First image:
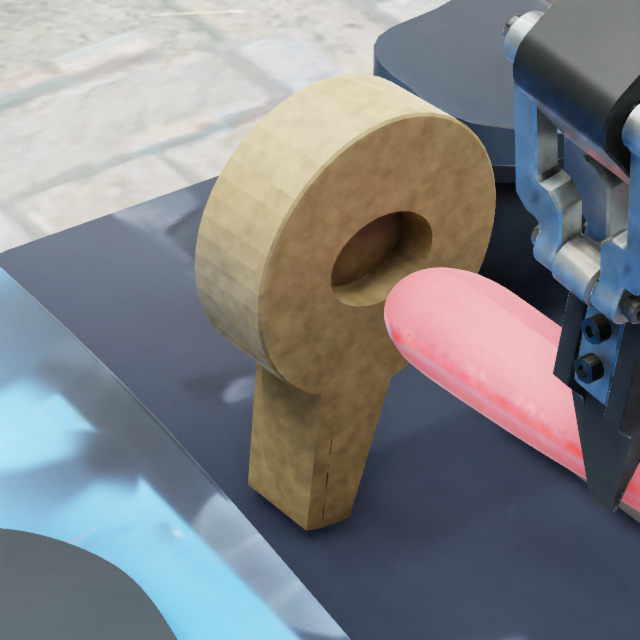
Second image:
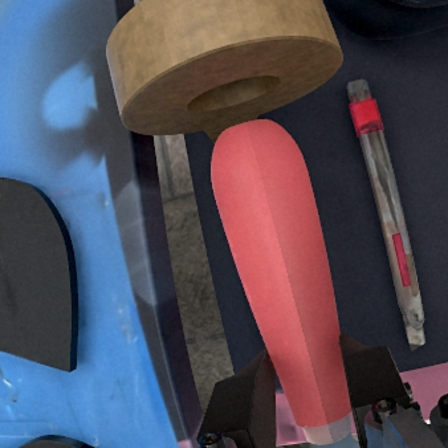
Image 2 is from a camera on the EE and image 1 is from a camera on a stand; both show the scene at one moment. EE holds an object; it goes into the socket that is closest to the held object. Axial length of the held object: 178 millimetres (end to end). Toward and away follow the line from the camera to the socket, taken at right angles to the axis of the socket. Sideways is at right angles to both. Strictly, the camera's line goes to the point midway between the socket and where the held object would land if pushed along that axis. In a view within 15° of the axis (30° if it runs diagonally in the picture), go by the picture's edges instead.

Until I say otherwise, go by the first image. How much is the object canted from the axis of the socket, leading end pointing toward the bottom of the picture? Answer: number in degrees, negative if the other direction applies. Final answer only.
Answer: 1
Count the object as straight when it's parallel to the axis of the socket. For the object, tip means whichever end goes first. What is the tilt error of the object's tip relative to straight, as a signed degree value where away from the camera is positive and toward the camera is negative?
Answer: +2°
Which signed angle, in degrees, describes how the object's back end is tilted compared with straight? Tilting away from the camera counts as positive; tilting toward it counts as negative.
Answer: -2°
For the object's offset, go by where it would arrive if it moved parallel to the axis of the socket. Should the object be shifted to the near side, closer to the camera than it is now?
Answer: Yes
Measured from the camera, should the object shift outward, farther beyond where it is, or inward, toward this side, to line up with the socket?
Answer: Inward
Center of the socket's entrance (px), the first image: (382, 259)
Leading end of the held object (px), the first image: (411, 295)
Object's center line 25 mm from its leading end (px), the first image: (483, 340)
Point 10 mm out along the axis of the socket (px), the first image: (410, 277)
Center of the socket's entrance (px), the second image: (234, 94)
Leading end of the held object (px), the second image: (245, 126)
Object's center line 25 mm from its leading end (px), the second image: (265, 197)
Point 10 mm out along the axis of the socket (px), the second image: (242, 121)
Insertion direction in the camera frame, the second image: [-0.29, -0.95, -0.10]
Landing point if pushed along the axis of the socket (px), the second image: (236, 97)
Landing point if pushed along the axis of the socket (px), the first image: (381, 275)
